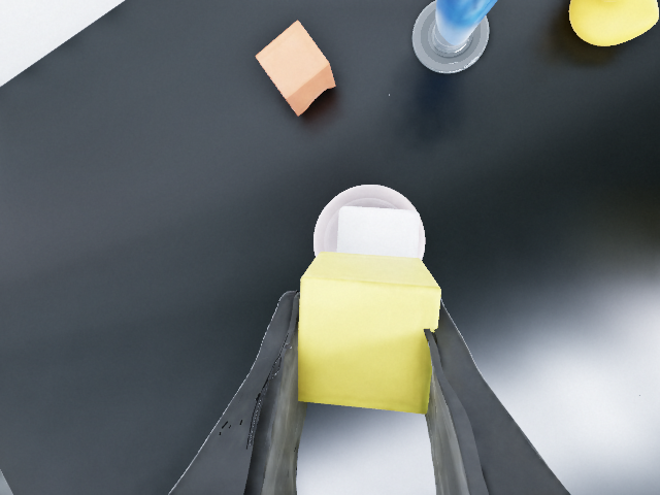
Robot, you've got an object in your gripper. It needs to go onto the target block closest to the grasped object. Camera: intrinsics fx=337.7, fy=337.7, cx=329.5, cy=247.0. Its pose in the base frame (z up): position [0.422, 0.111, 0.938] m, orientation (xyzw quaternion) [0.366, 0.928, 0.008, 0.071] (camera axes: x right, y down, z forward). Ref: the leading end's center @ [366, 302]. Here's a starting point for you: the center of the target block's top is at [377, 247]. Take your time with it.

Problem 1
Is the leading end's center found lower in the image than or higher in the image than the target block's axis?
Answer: Lower
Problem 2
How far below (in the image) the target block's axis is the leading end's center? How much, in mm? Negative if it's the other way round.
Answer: 18
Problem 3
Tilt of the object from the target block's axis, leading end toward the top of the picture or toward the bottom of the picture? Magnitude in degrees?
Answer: Up, 7°
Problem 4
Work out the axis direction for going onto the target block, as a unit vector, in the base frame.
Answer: [0.00, 0.00, -1.00]
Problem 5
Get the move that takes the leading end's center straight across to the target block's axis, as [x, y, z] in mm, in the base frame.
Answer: [-15.0, -10.1, 0.0]
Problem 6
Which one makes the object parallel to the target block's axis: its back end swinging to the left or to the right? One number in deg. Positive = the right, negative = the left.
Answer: -1
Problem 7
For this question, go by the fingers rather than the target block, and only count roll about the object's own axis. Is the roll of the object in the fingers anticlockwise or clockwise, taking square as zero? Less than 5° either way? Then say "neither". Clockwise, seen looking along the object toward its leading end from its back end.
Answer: Clockwise
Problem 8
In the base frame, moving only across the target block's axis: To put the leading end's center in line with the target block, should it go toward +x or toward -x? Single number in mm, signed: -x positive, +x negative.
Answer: 15
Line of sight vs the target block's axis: 4°
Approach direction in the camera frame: [0.13, -0.07, 0.99]
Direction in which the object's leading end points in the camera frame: [0.11, -0.19, 0.98]
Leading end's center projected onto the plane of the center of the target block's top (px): [367, 289]
